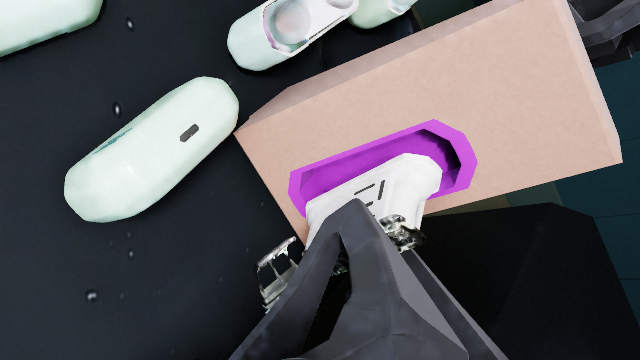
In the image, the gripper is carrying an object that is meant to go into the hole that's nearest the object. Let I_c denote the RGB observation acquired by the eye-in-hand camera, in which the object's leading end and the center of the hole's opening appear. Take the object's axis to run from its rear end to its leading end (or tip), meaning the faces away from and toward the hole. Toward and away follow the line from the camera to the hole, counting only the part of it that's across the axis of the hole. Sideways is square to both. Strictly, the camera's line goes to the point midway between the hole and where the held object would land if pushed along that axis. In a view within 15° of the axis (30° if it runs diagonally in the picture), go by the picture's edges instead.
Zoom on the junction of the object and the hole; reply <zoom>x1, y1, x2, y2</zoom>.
<zoom>260, 10, 560, 310</zoom>
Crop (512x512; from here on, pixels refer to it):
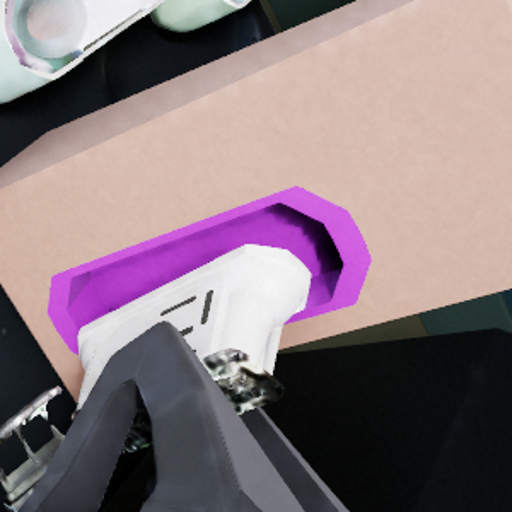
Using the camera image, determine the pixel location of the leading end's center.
(186, 313)
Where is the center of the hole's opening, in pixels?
(193, 289)
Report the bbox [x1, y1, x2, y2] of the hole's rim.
[68, 204, 340, 359]
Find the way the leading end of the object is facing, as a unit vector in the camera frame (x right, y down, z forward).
[0.23, -0.73, 0.65]
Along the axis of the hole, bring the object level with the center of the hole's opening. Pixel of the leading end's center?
(192, 302)
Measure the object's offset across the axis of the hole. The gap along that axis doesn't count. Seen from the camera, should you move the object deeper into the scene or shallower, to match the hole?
Shallower
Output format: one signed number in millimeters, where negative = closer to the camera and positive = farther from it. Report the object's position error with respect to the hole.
3.0
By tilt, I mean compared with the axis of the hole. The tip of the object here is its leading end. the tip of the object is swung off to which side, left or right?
left
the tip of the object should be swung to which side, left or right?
right
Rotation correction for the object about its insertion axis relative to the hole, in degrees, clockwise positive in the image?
+9.7
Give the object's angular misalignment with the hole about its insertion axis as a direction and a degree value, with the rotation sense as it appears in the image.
anticlockwise 9.7 deg
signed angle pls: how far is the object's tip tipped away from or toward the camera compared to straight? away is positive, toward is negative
-11.5°
